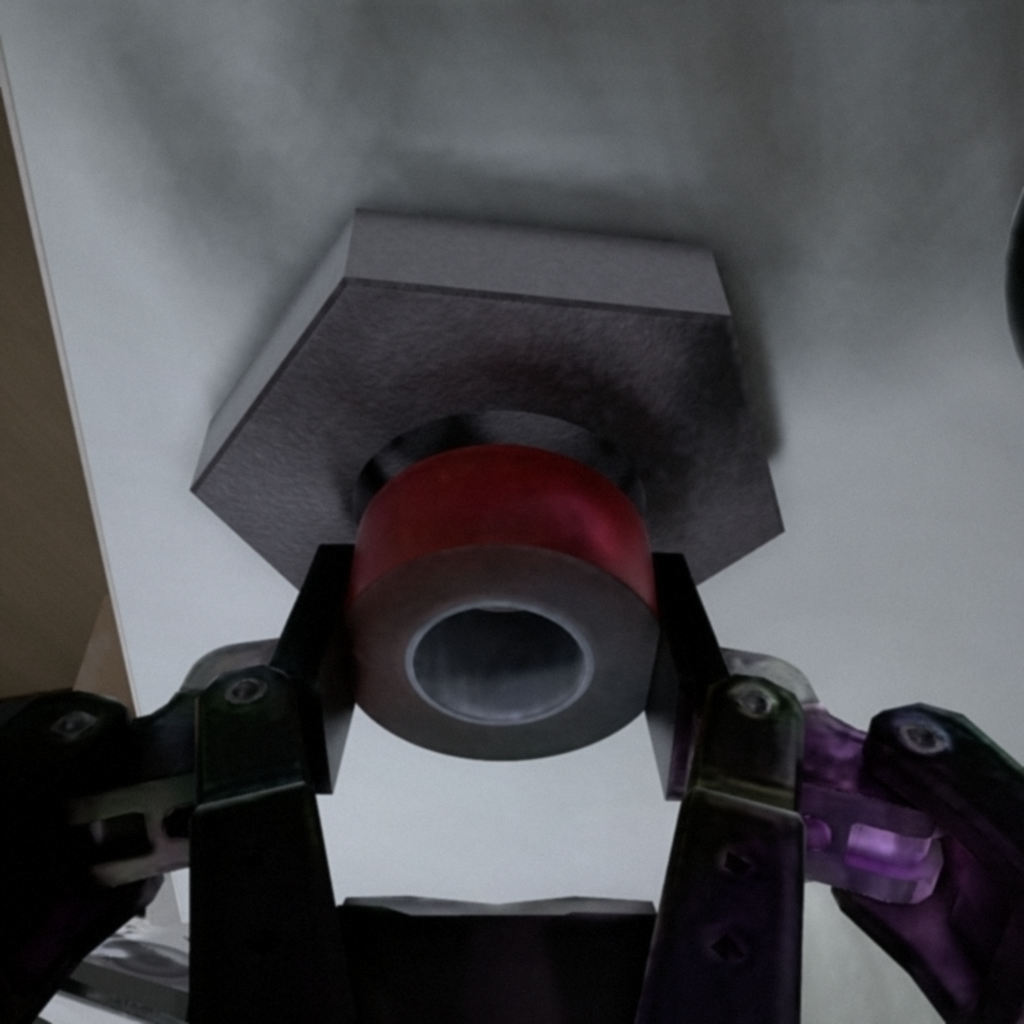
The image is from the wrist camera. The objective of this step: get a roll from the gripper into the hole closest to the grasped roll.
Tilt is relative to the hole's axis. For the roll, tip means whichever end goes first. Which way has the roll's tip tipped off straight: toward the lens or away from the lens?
Away from the lens, by 11°.
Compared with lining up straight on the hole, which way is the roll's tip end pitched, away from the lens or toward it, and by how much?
Away from the lens, 11°
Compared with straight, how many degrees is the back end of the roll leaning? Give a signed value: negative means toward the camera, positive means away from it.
-11°
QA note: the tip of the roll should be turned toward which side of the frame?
Left
